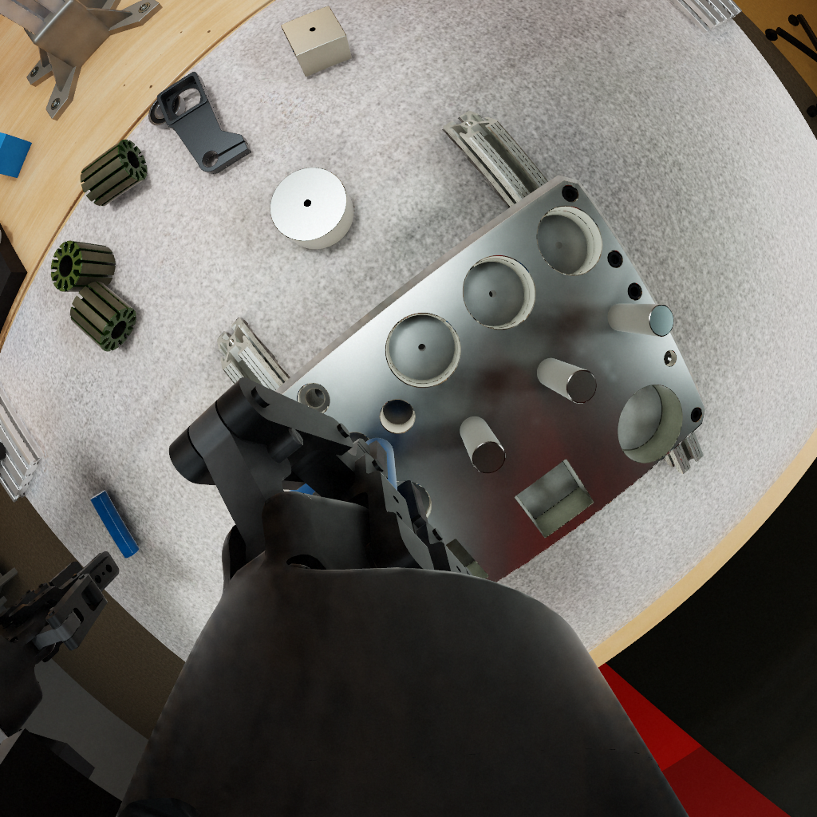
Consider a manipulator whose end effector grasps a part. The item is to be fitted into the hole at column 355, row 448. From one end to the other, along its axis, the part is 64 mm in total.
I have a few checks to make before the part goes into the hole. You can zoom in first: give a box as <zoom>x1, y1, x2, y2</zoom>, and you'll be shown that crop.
<zoom>320, 380, 450, 510</zoom>
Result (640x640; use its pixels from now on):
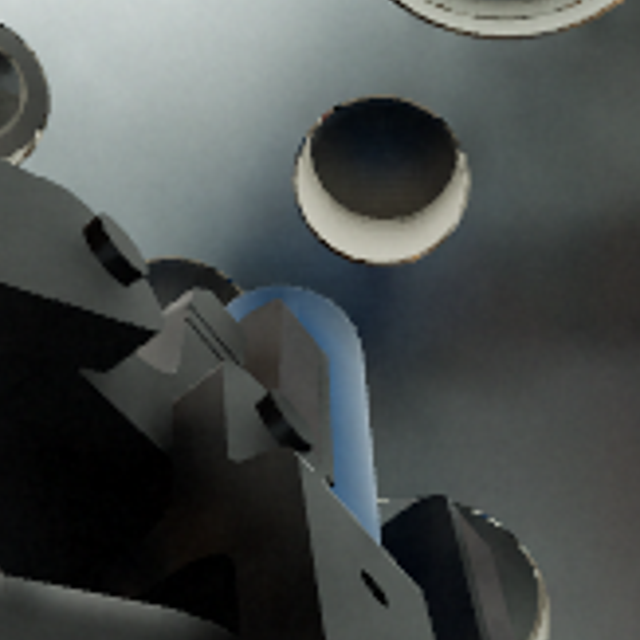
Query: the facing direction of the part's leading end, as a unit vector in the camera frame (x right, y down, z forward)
[-0.06, -0.22, 0.97]
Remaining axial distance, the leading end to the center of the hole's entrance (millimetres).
1.3 mm
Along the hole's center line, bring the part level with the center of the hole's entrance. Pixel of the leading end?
(282, 356)
